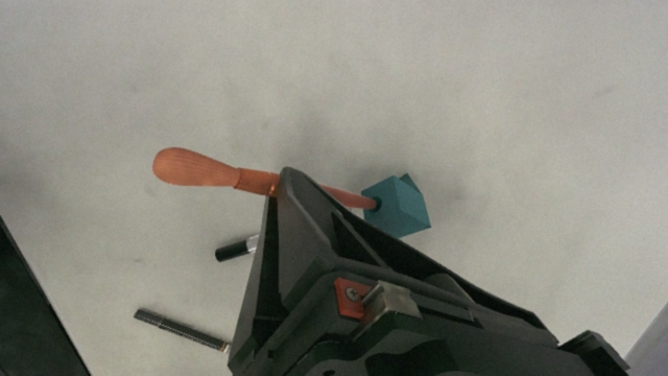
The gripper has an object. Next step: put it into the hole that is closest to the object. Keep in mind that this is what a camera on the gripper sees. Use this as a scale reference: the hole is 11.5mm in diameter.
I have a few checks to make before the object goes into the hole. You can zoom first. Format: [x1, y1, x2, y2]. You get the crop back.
[320, 140, 430, 250]
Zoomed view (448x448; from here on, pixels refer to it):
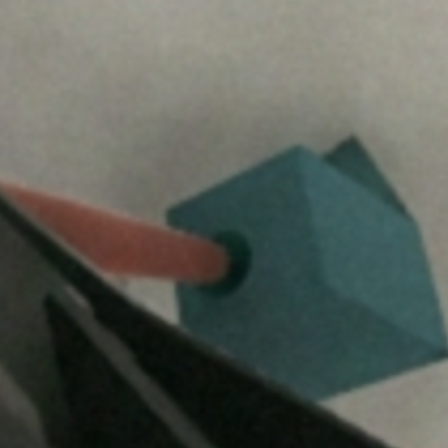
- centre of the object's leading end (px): (217, 264)
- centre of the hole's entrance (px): (221, 264)
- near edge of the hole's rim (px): (246, 277)
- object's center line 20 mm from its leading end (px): (130, 247)
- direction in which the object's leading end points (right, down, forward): [0.74, 0.17, 0.65]
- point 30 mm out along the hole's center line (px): (97, 199)
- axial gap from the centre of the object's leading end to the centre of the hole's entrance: 0.8 mm
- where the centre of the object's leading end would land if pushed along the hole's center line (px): (220, 266)
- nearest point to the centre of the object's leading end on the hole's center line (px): (218, 262)
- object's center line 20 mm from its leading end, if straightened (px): (137, 222)

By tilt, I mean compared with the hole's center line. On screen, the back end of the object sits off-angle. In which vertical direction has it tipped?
Down

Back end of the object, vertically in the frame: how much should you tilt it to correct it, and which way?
10.7°, up
